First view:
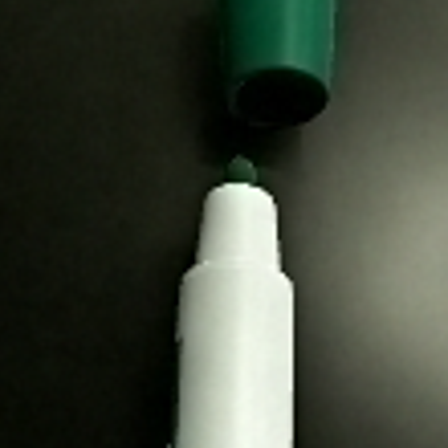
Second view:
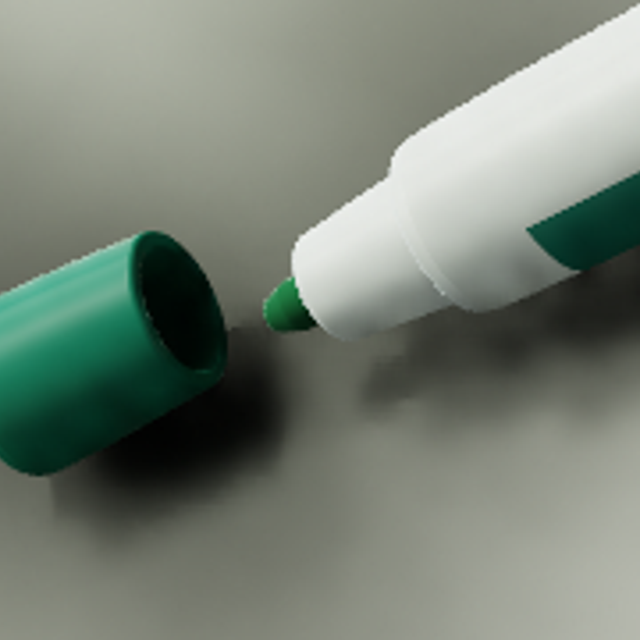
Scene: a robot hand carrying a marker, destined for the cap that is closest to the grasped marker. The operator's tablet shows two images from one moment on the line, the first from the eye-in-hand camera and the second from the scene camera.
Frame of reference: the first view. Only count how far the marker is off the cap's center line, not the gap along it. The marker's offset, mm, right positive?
-5.4 mm

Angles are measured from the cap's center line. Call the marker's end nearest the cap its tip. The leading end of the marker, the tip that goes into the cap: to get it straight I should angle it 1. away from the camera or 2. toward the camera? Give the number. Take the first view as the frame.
2

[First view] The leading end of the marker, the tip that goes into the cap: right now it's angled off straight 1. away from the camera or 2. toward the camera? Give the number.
1

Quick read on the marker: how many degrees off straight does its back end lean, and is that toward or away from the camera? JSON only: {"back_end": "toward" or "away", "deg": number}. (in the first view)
{"back_end": "toward", "deg": 6}
